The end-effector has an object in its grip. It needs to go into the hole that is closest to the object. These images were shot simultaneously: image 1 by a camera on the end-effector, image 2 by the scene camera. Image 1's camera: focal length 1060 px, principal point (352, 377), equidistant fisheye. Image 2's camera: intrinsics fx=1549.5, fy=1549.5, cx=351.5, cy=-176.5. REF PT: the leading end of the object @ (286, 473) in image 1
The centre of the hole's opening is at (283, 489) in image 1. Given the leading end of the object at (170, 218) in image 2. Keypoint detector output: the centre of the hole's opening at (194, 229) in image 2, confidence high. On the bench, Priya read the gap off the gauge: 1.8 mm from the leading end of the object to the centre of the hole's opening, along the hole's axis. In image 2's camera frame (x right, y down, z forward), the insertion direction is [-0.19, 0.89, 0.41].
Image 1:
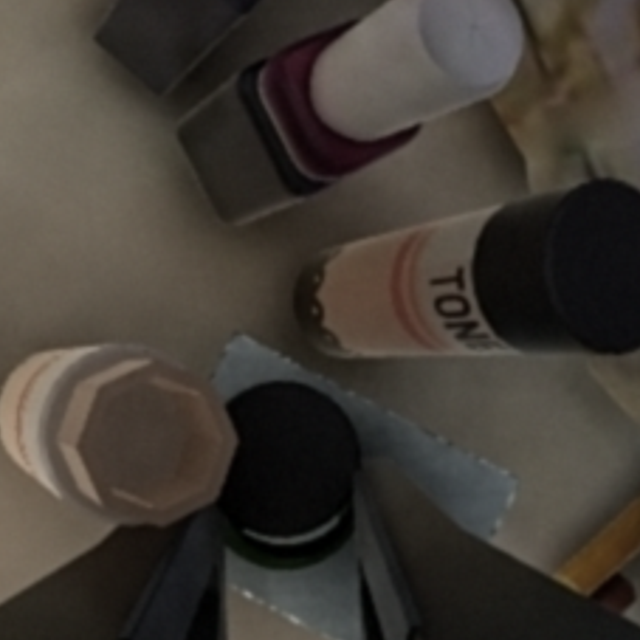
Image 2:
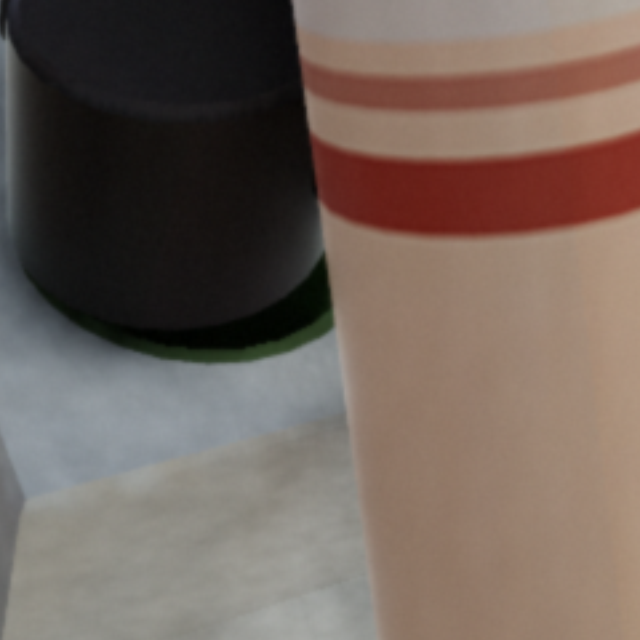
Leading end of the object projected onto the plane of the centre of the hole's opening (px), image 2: (166, 241)
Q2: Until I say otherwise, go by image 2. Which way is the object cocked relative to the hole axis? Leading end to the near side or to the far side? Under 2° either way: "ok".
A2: Far side
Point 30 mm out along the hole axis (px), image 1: (257, 485)
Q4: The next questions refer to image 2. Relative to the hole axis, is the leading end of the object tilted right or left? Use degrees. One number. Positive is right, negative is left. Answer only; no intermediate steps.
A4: 5.4
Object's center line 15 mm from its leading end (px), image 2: (181, 18)
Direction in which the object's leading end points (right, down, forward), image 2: [-0.10, 0.88, 0.46]
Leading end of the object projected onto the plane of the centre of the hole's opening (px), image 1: (287, 473)
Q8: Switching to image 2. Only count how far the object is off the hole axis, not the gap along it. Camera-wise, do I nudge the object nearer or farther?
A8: farther
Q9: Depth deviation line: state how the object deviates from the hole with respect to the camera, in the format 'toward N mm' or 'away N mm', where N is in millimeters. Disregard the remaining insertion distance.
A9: toward 1.6 mm
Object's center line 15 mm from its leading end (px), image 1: (281, 459)
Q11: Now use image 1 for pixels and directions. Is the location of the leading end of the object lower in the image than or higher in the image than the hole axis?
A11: Higher
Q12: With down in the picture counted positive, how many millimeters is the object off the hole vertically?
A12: -2.2 mm
